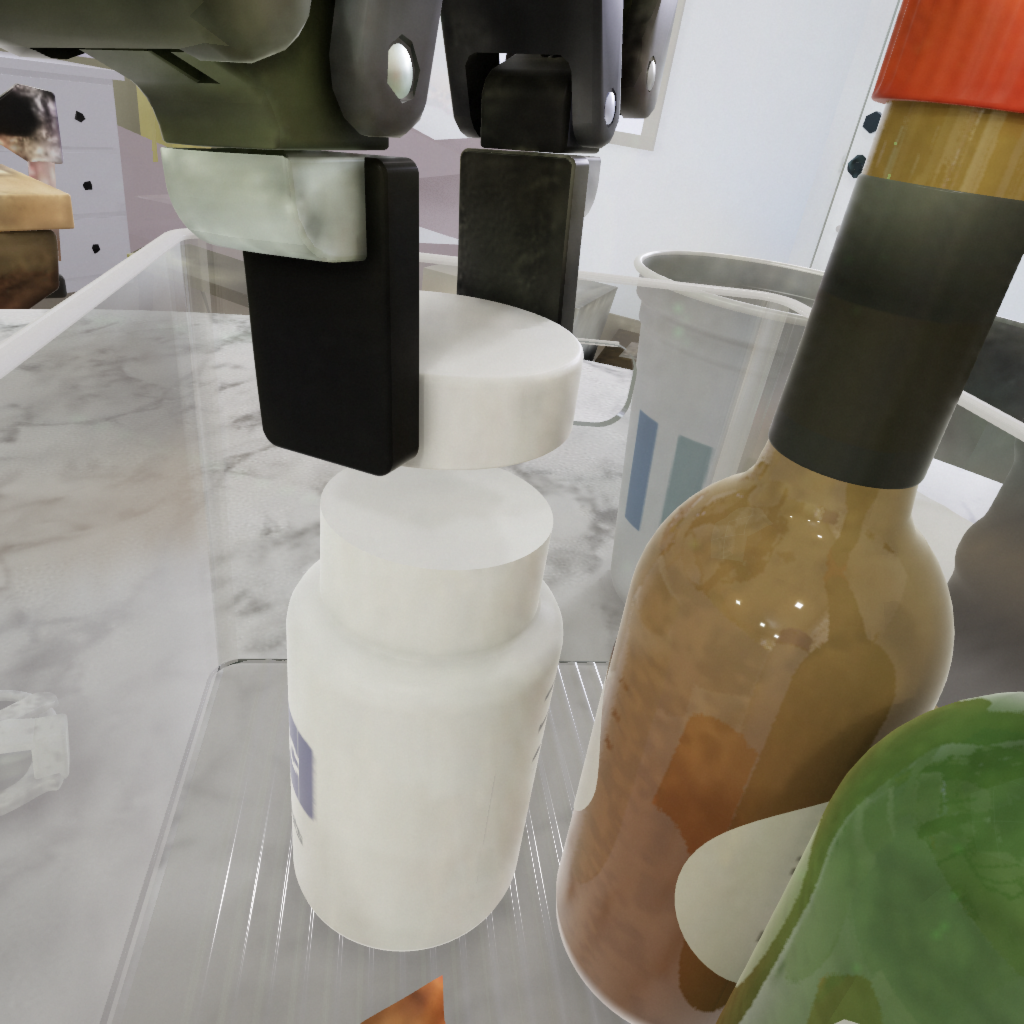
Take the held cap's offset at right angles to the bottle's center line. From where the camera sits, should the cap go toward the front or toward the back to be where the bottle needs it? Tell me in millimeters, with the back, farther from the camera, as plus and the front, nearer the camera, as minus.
-2 mm
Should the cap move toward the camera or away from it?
toward
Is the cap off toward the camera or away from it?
away
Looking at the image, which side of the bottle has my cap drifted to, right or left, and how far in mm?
Left, 3 mm
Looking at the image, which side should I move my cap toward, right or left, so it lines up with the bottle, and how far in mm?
Right, 3 mm
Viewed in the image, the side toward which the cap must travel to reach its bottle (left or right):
Right
